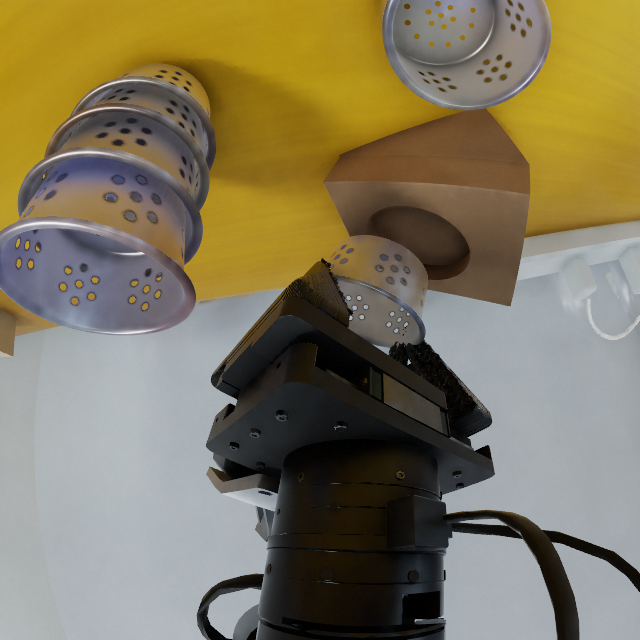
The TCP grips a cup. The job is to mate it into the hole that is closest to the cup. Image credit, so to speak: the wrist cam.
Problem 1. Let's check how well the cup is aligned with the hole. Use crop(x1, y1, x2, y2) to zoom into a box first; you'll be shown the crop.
crop(230, 80, 510, 360)
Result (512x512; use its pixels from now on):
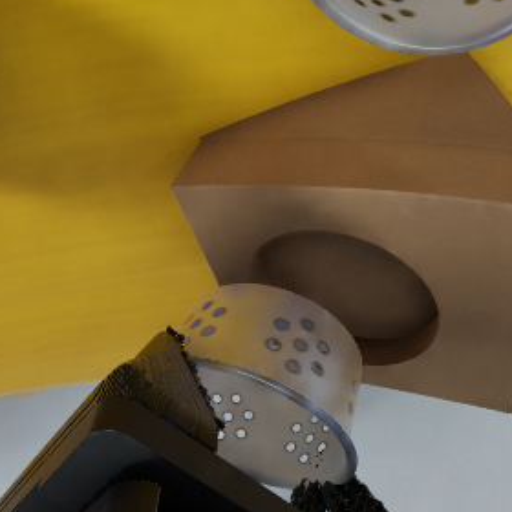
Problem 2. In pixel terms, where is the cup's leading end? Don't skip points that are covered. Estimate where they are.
(276, 342)
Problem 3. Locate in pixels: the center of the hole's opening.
(340, 305)
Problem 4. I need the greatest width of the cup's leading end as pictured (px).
178 px
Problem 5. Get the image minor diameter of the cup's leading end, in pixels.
97 px
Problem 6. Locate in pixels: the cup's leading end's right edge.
(359, 375)
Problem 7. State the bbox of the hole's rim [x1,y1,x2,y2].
[247, 230, 439, 365]
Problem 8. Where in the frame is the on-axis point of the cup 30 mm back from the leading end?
(245, 417)
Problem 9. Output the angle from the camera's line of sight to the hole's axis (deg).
53 degrees
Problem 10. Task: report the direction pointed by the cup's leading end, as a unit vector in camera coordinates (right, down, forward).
[0.40, -0.85, 0.34]
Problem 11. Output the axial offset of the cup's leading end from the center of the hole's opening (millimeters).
16.3 mm
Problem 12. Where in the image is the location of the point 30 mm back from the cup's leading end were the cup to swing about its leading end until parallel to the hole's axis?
(244, 418)
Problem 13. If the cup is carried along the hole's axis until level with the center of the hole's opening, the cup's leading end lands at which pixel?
(292, 305)
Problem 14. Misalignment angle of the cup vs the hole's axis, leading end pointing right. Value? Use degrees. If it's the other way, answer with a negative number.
-1
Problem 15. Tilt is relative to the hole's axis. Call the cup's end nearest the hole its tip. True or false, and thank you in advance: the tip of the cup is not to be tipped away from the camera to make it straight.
True
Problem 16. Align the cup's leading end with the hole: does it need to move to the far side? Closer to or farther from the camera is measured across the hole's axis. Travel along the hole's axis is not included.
No
